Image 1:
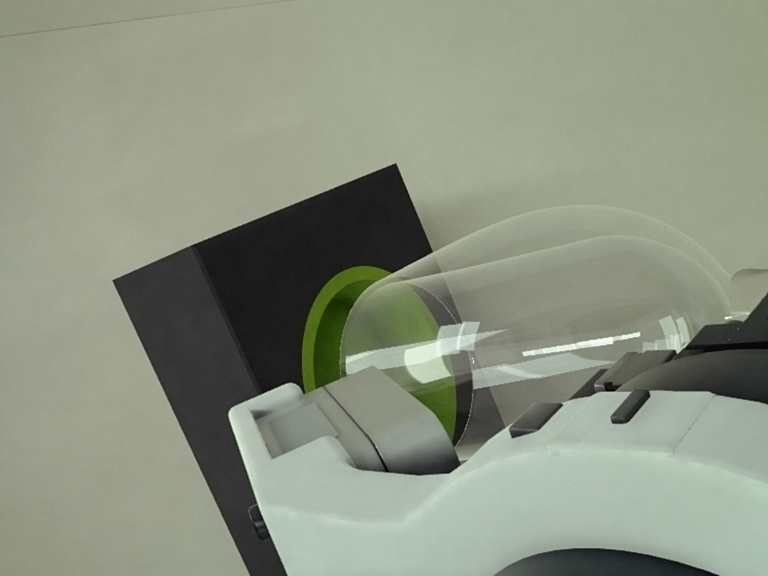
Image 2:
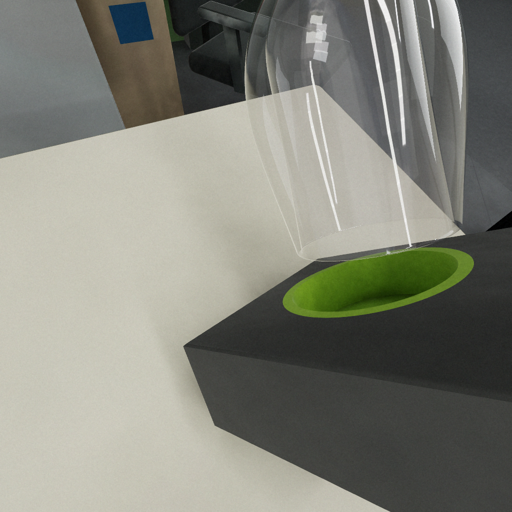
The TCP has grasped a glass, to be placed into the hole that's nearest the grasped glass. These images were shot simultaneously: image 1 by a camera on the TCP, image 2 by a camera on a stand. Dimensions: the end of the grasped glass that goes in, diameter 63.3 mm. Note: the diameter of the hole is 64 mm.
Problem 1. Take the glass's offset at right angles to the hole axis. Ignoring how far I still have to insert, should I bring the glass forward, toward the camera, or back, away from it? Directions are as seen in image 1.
I should bring it back.

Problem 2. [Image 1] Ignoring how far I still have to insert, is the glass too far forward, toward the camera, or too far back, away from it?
It's too far forward.

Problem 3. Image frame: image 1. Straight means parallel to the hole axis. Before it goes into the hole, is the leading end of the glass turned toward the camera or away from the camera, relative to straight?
away

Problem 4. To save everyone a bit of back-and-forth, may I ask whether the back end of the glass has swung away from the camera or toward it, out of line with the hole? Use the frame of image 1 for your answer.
Toward

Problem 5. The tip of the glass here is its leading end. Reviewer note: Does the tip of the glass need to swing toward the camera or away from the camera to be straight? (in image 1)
The tip needs to swing 5.2° toward the camera.

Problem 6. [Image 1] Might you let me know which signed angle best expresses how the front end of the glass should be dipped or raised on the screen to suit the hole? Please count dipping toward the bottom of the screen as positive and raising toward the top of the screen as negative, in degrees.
+1.7°

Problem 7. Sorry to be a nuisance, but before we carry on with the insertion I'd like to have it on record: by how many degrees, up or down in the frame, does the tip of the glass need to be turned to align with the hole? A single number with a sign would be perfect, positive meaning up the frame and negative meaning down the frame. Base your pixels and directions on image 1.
-1.7°

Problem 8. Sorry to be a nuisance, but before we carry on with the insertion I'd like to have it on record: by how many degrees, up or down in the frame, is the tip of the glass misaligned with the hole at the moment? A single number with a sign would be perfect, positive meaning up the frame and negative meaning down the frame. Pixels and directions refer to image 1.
+1.7°
